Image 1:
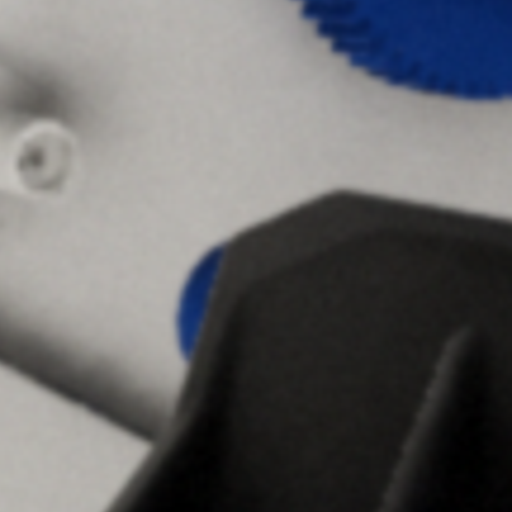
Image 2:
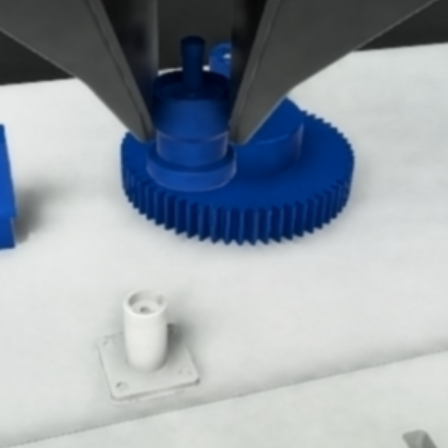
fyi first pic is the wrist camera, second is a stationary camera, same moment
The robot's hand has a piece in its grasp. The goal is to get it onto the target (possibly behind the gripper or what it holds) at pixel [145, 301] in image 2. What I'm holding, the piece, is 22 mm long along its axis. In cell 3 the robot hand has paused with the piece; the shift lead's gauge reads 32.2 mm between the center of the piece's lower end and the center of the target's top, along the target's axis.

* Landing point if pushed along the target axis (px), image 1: (60, 253)
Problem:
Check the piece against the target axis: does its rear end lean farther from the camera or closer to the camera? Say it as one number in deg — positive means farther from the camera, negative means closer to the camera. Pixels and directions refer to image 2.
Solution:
2
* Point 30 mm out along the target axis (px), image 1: (211, 203)
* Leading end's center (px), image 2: (191, 170)
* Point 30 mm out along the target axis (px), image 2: (141, 164)
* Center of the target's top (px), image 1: (47, 160)
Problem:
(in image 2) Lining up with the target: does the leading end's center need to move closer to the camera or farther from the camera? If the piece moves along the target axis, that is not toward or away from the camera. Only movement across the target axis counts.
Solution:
Farther
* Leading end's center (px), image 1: (238, 313)
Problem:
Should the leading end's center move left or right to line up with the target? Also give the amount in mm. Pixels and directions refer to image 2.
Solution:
Left, 8.2 mm
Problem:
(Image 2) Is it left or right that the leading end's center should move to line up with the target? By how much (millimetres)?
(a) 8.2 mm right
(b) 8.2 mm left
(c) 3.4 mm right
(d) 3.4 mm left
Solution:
b
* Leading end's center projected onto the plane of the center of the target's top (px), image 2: (188, 320)
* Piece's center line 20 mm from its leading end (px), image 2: (192, 50)
